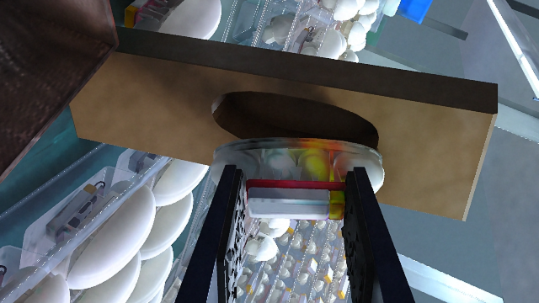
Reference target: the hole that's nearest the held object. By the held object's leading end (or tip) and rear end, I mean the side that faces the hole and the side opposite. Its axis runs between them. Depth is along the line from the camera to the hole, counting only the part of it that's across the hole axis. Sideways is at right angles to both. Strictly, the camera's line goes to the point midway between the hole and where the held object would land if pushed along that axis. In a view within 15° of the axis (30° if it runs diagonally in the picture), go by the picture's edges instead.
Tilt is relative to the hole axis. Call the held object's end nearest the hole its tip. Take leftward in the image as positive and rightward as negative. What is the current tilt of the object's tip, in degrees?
17°
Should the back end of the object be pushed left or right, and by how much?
Left, 17°
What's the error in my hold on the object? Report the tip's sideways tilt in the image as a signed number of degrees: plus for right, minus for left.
-17°
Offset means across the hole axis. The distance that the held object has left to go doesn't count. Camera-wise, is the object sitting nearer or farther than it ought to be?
farther
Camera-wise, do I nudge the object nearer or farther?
nearer
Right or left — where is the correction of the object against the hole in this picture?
Left
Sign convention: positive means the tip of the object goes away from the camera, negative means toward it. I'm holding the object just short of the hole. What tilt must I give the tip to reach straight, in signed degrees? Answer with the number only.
4
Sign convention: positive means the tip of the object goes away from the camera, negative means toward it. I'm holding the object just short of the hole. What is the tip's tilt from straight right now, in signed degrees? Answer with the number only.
-4
